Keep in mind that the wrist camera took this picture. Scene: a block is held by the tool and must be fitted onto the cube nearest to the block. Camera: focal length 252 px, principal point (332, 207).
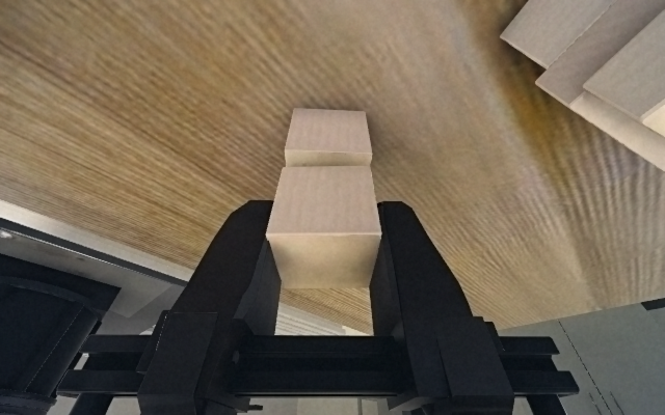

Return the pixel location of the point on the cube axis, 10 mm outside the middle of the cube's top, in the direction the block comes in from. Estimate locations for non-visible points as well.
(326, 204)
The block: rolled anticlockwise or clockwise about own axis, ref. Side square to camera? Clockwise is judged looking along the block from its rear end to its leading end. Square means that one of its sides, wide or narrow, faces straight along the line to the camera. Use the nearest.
Anticlockwise
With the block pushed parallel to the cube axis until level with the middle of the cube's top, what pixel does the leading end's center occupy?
(327, 188)
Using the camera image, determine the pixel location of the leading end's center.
(327, 196)
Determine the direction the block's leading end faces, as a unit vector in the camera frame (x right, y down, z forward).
[0.00, -0.73, 0.69]
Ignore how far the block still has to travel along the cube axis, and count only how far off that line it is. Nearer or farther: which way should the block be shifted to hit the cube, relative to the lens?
Nearer
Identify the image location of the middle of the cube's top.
(327, 184)
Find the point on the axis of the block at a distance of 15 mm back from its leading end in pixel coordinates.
(326, 228)
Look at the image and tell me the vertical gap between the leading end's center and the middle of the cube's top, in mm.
4.3
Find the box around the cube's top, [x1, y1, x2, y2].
[283, 149, 373, 212]
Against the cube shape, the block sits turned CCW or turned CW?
CCW
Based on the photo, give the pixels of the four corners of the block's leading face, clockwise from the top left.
(282, 165), (370, 164), (364, 221), (293, 222)
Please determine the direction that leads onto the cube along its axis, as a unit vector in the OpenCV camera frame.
[0.01, -0.74, 0.67]
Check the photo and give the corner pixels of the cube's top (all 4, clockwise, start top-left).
(283, 149), (373, 153), (361, 212), (290, 210)
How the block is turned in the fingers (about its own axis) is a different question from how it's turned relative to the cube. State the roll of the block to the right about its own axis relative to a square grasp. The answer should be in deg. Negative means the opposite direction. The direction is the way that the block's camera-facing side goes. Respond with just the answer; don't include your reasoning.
-2
